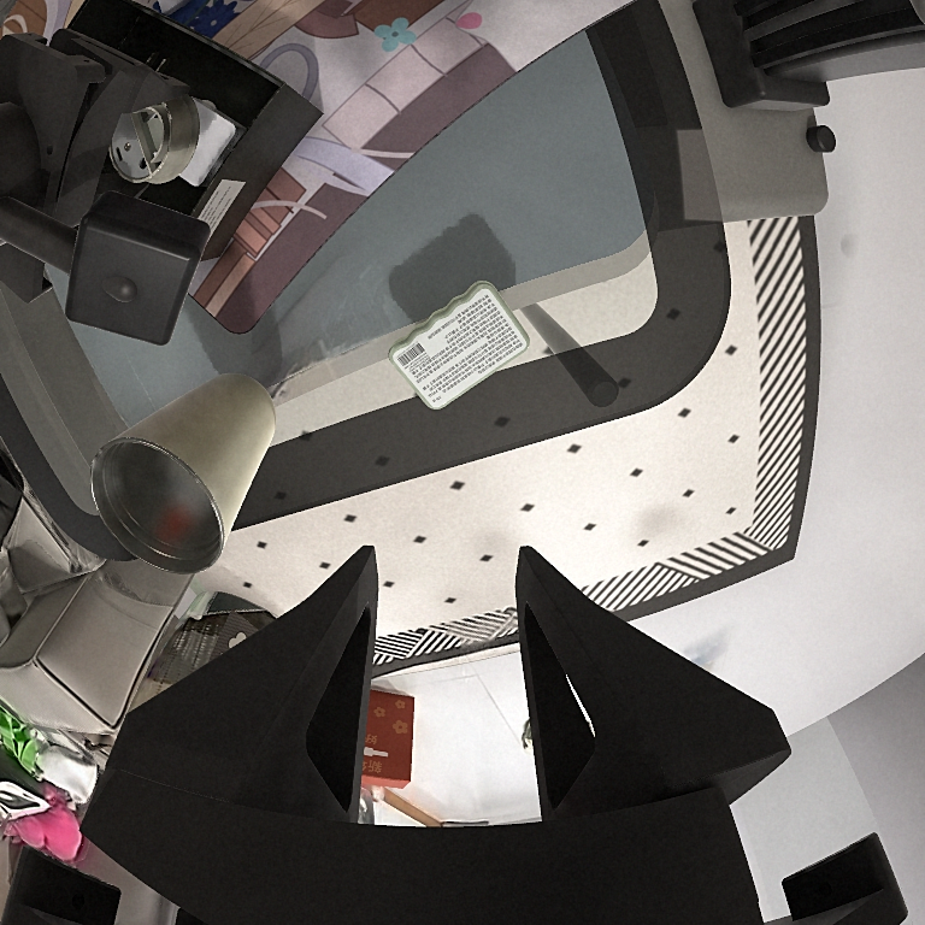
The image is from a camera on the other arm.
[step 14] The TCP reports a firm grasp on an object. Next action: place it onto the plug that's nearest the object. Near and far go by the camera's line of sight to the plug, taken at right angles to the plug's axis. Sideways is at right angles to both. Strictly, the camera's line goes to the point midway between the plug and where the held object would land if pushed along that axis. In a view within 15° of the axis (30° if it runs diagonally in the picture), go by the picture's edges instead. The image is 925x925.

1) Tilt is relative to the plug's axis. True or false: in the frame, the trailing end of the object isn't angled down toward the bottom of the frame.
False

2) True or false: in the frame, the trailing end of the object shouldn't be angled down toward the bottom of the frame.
True

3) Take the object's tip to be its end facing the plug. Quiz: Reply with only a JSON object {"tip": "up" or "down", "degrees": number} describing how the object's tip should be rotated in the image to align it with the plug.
{"tip": "down", "degrees": 12}

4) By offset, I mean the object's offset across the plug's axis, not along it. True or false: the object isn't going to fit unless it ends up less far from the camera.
False

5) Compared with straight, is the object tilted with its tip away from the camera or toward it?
It's tilted with its tip toward the camera.

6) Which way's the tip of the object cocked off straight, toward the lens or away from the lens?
Toward
